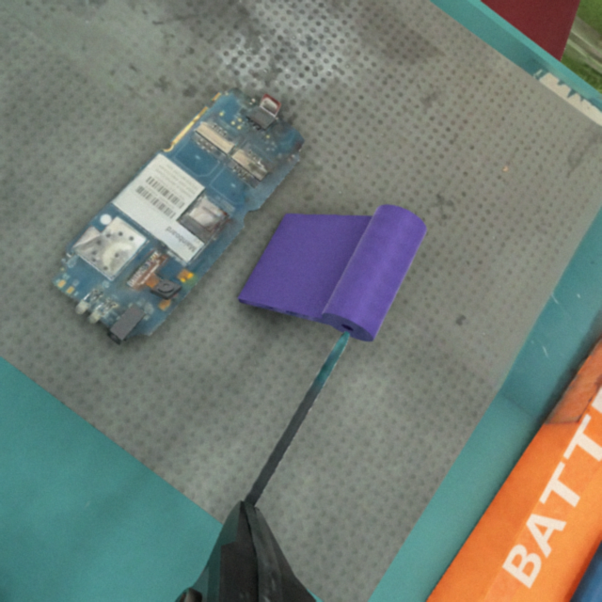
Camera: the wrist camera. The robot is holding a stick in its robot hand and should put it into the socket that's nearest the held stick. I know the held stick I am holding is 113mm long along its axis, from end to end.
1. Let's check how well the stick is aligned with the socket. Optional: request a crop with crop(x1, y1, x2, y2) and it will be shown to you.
crop(280, 290, 400, 410)
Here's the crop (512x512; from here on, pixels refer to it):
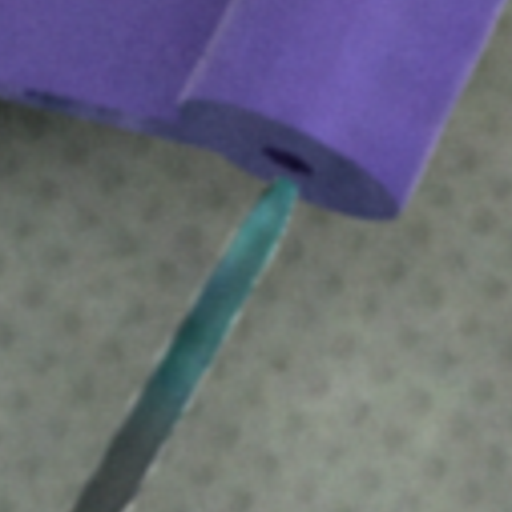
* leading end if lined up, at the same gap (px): [273, 189]
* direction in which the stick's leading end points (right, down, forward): [0.50, -0.80, 0.33]
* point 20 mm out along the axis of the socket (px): [173, 386]
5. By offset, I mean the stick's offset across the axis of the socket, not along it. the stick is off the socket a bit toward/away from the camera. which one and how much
toward, 3.8 mm
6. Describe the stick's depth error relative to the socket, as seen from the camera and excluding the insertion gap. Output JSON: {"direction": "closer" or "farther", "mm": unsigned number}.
{"direction": "closer", "mm": 3.8}
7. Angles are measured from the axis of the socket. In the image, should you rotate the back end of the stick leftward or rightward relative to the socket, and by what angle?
Rightward, 3°
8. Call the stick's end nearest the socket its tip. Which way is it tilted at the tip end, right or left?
right
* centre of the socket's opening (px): [287, 161]
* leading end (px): [287, 183]
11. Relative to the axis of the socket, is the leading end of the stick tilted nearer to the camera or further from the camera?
further
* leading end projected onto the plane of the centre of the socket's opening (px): [302, 154]
